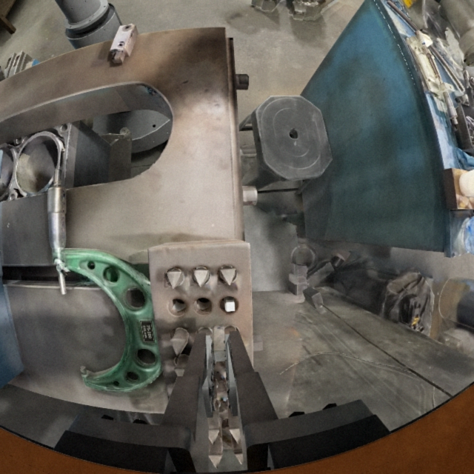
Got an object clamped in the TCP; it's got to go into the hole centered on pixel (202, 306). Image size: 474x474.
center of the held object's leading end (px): [218, 329]
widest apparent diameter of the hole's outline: 18 px
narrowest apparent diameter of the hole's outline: 17 px
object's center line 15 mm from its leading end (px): [218, 343]
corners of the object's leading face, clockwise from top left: [212, 325], [223, 324], [224, 334], [213, 335]
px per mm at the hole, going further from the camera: 1.5
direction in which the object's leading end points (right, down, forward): [-0.08, -0.08, 0.99]
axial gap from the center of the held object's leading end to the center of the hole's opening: 28.6 mm
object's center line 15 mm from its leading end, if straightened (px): [219, 342]
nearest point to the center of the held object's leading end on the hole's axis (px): [200, 323]
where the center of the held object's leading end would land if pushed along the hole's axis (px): [217, 312]
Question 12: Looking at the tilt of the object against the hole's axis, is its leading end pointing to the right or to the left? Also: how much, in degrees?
1 degree right
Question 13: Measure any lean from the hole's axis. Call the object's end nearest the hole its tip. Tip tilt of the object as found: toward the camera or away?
As found, the tip is tilted 2° toward the camera.
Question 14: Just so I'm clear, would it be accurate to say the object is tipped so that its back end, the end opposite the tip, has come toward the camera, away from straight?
No
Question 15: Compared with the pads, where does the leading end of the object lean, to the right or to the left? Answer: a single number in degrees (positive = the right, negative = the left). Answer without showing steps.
0
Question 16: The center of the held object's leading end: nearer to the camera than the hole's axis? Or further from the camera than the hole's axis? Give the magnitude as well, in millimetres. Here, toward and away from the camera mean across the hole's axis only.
3.5 mm further
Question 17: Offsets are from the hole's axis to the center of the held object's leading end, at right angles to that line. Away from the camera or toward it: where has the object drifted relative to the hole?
Away from it
